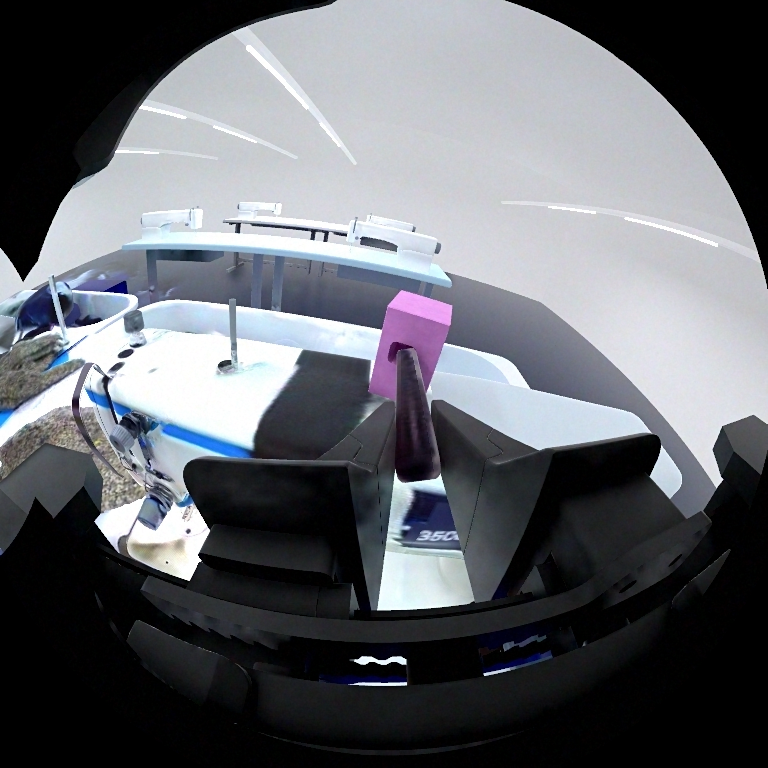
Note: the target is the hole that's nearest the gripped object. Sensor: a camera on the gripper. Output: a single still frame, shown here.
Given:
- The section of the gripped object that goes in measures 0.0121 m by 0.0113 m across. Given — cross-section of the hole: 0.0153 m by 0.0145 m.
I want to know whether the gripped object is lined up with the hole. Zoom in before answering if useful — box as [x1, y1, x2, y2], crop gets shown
[340, 330, 440, 430]
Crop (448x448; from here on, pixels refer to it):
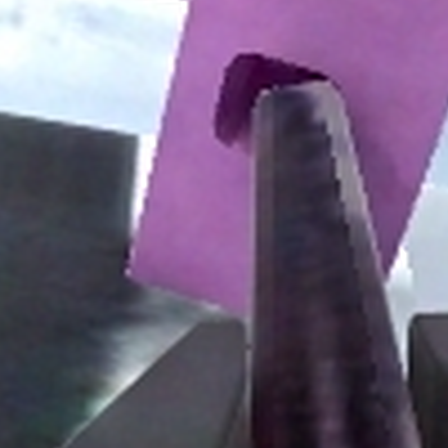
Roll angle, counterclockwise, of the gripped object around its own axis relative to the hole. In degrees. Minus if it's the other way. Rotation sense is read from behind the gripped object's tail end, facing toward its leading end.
+23.2
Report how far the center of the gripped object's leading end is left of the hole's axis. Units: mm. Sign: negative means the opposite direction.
-3.2
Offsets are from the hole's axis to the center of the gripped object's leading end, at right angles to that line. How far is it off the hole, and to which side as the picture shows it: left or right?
3.2 mm to the right
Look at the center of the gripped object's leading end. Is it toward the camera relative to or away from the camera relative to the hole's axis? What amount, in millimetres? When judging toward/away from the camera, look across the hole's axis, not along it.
toward, 2.2 mm
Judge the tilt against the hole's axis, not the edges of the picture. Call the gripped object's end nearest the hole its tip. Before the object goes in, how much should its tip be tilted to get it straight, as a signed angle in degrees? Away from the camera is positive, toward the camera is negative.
-4.8°
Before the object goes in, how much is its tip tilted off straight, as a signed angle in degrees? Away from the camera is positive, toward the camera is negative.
+4.8°
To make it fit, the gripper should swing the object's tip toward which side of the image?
Right
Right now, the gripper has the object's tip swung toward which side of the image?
Left
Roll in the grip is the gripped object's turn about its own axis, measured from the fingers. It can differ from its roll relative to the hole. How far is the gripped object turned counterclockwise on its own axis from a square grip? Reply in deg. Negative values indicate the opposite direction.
+8.5
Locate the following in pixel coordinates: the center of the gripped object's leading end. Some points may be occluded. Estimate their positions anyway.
(300, 117)
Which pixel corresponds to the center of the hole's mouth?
(275, 112)
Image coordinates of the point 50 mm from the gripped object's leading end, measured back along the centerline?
(323, 344)
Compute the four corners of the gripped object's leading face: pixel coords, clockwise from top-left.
(253, 86), (335, 74), (346, 147), (267, 160)
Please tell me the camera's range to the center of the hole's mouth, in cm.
17.0 cm
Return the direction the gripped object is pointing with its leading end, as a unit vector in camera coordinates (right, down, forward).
[0.03, -0.51, 0.86]
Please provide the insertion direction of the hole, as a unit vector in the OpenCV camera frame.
[0.24, -0.51, 0.83]
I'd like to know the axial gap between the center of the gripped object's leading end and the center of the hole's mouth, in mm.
2.9 mm
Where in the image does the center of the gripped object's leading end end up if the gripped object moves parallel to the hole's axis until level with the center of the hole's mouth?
(304, 108)
